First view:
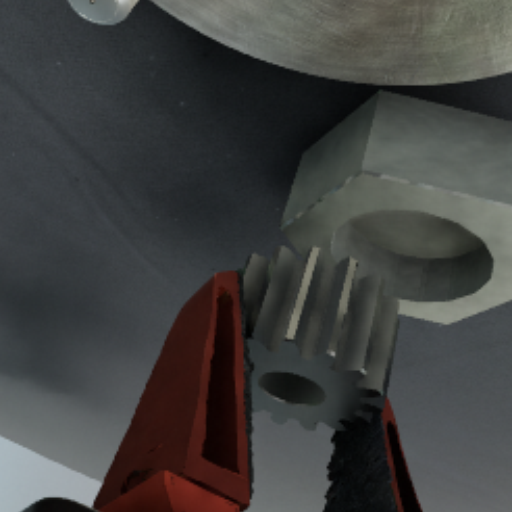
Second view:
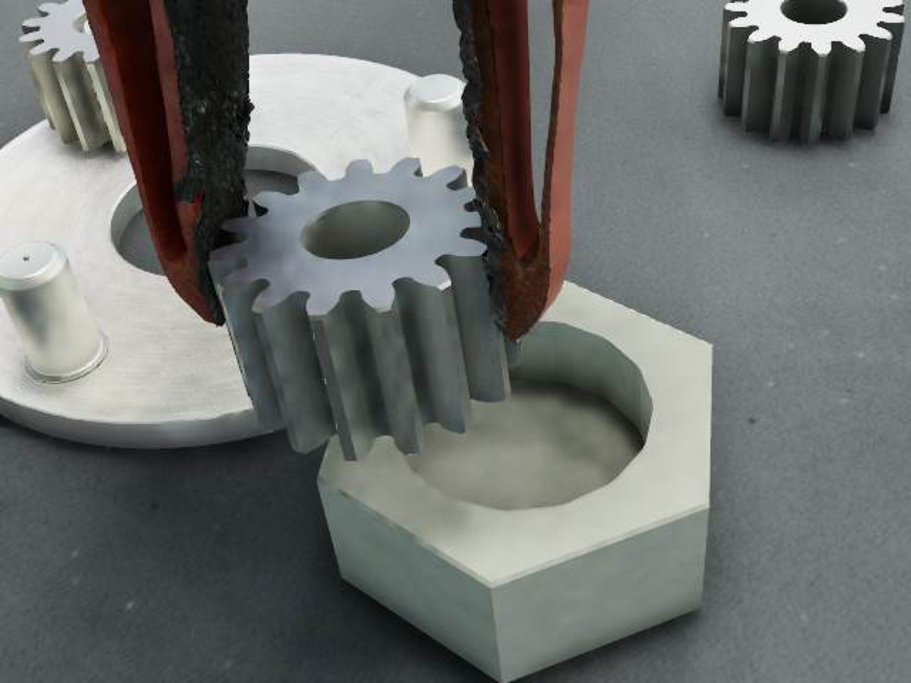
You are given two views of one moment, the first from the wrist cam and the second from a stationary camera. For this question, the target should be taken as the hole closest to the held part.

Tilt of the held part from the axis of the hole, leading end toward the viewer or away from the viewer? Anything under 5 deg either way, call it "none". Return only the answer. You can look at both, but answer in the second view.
Toward
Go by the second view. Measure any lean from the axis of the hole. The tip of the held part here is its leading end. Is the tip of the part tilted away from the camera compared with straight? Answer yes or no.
no
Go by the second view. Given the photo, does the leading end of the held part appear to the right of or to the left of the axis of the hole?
Left
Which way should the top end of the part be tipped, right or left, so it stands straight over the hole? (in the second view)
It should be tipped right.
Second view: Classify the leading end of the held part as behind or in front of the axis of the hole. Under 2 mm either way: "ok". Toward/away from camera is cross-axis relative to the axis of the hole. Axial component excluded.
In front
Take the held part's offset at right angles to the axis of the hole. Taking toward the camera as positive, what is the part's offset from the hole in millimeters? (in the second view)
5.5 mm
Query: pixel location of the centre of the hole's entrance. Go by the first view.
(411, 260)
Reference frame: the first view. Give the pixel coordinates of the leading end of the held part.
(316, 301)
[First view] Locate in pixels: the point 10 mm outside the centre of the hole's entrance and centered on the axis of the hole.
(405, 293)
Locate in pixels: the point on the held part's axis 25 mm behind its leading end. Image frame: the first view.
(292, 388)
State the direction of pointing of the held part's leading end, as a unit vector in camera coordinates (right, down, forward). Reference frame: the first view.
[0.23, -0.70, 0.67]
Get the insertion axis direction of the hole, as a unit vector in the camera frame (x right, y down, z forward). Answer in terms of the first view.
[0.24, -0.78, 0.58]
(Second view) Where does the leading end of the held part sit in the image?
(385, 369)
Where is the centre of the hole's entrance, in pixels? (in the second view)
(521, 407)
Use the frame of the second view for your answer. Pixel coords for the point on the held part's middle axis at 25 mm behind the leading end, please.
(355, 230)
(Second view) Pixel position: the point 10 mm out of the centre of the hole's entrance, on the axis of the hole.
(517, 365)
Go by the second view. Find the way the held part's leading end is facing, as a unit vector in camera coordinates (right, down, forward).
[0.13, 0.80, 0.59]
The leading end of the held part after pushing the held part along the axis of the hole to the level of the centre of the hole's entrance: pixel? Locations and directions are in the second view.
(399, 448)
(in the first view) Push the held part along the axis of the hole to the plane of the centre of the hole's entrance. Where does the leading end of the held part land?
(331, 241)
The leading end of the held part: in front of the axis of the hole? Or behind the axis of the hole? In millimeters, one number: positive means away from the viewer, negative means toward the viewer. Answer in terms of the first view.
-0.9
